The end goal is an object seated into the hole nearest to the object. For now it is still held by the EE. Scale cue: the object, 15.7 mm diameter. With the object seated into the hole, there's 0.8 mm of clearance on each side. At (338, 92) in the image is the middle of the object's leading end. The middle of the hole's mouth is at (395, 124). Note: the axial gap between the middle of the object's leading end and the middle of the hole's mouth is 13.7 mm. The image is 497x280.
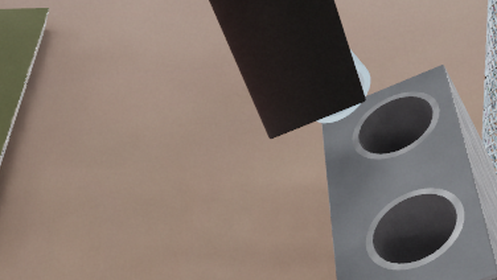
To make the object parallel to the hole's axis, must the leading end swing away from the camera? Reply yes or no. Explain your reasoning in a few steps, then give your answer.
Leading end at (338, 92)
10 mm back along its center line: (313, 64)
If it were straight, that would be at (318, 57)
The difference has a component of 2.4 px towards the camera
At about 2.59 px/mm, that's 2.4 / 2.59 = 0.9 mm
Its back end leans asin(0.9 / 10) = 5° that way, so its leading end points away from the camera
Answer: No
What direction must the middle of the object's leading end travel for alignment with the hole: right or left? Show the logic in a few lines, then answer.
Leading end at (338, 92), hole at (395, 124)
Gap along the axis ≈ 13.7 mm
Pushed straight in, it lands at (365, 138)
Its miss has a component of 32.8 px left
Scale that way ≈ 4.64 px/mm
Offset = 32.8 / 4.64 = 7.1 mm
Answer: Right
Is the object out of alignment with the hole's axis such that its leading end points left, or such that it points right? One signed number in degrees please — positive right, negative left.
9
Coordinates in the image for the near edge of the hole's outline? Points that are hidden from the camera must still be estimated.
(408, 146)
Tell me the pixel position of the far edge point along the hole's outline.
(383, 104)
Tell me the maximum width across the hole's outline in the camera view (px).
81
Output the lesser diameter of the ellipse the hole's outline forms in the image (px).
48
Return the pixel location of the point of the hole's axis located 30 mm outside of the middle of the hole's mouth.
(336, 19)
